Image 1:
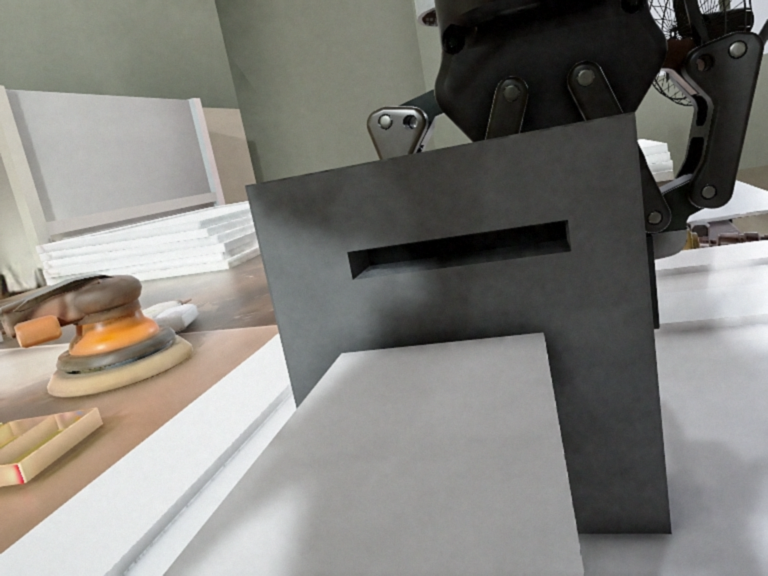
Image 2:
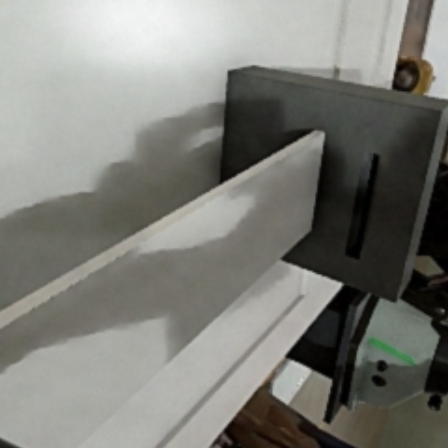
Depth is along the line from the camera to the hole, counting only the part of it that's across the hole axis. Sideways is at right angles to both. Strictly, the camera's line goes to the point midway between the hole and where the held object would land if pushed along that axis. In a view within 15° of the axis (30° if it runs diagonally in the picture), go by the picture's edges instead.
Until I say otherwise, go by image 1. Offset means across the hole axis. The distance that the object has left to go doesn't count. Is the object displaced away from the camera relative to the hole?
Yes
